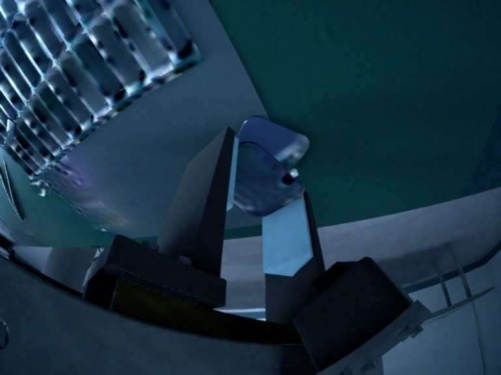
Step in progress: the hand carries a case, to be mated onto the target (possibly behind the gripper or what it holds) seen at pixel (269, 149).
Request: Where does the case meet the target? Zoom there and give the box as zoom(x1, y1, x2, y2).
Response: zoom(140, 50, 330, 240)
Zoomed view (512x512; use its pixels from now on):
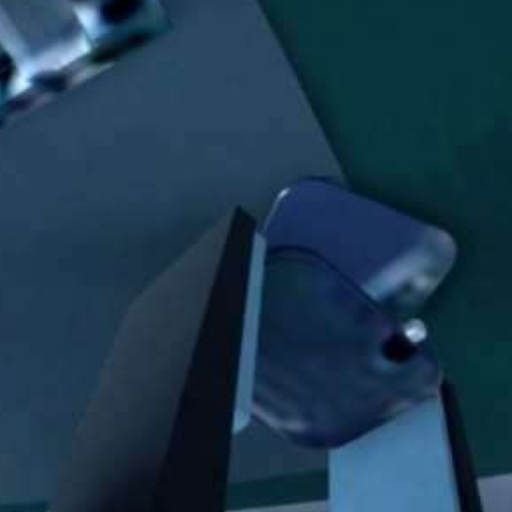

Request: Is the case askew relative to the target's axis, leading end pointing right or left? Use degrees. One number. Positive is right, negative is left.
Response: 1

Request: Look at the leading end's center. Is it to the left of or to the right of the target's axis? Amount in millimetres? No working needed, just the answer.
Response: 8 mm left

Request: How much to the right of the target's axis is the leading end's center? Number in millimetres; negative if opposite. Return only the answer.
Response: -8

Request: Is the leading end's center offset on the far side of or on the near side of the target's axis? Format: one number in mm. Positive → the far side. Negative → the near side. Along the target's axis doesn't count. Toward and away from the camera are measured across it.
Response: -12

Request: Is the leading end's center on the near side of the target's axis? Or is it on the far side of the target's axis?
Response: near side

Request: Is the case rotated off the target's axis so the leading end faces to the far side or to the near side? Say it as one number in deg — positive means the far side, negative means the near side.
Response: 0
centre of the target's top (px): (349, 268)
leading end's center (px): (313, 345)
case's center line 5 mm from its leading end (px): (313, 365)
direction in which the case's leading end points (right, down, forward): [0.02, -0.72, 0.69]
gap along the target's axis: 39 mm
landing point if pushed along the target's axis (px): (311, 229)
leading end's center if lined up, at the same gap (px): (359, 387)
